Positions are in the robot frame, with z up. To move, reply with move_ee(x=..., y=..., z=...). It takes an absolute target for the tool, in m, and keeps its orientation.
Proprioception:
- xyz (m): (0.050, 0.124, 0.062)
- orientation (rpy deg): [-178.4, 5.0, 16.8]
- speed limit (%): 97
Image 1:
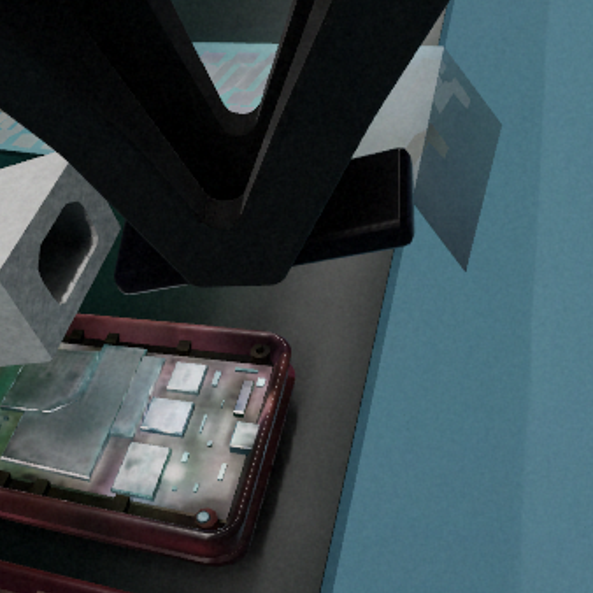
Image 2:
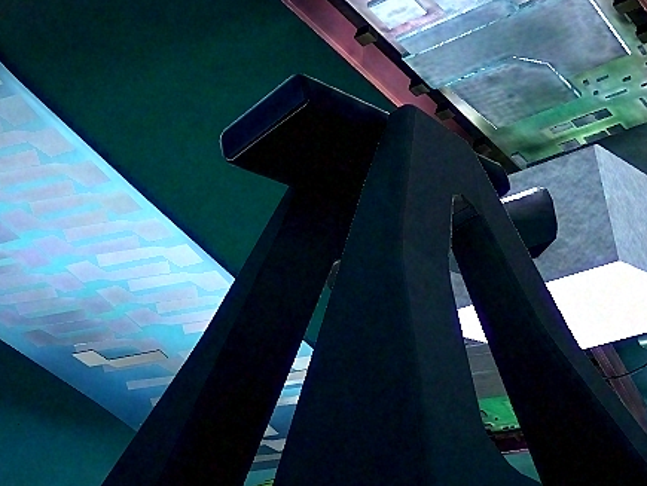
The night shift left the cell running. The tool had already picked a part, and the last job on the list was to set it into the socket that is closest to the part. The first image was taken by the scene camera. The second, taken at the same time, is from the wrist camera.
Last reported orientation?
[-178.4, 5.0, 16.8]
